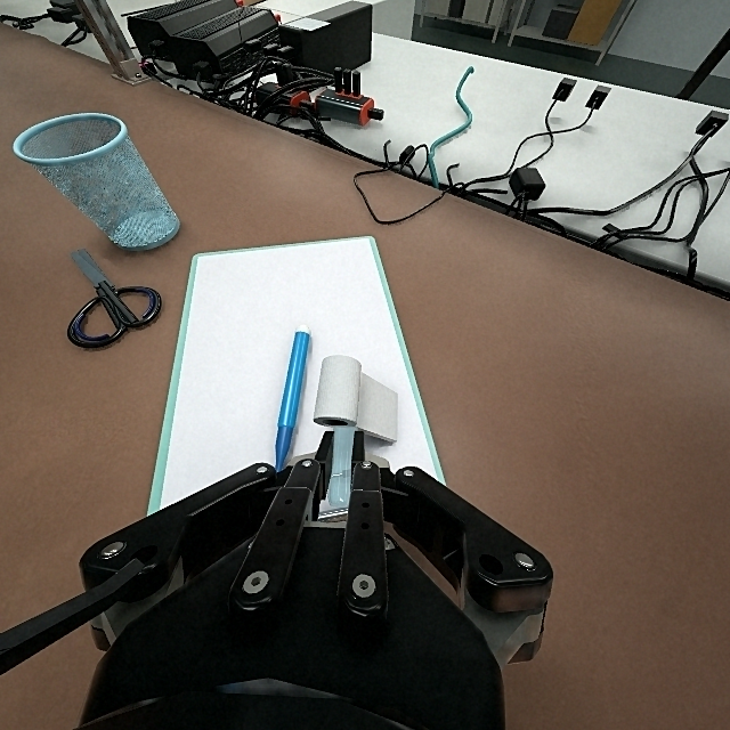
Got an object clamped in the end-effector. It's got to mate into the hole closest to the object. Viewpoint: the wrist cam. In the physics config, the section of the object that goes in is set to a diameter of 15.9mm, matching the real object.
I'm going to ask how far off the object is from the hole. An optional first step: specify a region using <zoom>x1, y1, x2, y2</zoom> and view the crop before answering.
<zoom>280, 380, 430, 530</zoom>
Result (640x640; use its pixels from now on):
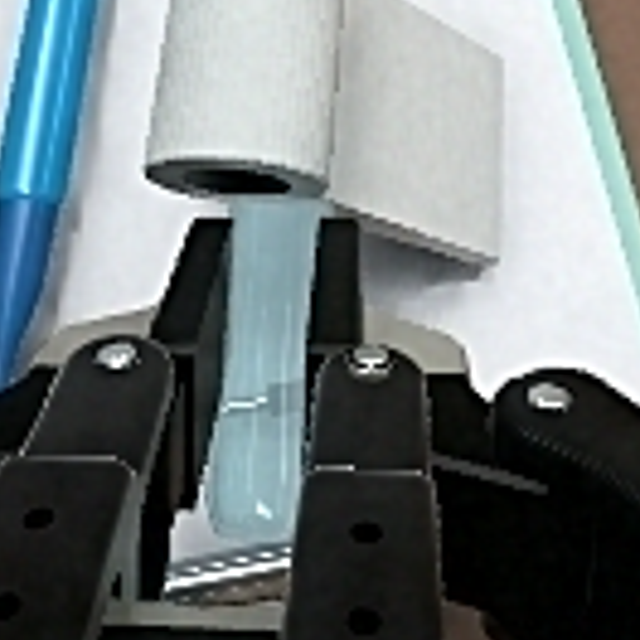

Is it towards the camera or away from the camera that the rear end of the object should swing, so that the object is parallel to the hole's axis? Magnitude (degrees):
towards, 8.1 degrees

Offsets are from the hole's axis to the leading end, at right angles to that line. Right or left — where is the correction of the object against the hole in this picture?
Left

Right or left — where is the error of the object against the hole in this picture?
Right

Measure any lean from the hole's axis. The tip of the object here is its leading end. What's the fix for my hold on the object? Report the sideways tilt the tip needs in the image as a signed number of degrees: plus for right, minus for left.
1.9°

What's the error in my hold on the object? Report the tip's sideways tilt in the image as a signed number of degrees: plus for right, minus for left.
-1.9°

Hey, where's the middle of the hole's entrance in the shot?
(236, 182)

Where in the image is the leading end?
(282, 200)

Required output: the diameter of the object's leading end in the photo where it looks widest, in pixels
103 px

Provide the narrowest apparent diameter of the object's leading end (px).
9 px

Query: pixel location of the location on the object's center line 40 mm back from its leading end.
(262, 492)

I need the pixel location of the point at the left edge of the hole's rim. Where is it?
(180, 177)

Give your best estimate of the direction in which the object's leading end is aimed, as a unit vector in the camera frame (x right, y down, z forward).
[0.05, -0.95, 0.32]

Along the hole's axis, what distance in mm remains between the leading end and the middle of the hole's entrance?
2.0 mm

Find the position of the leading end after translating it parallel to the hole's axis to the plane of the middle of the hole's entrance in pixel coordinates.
(283, 187)

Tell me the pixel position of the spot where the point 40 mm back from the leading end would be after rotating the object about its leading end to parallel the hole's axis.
(253, 496)

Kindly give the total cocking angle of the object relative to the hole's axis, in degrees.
8.4 degrees
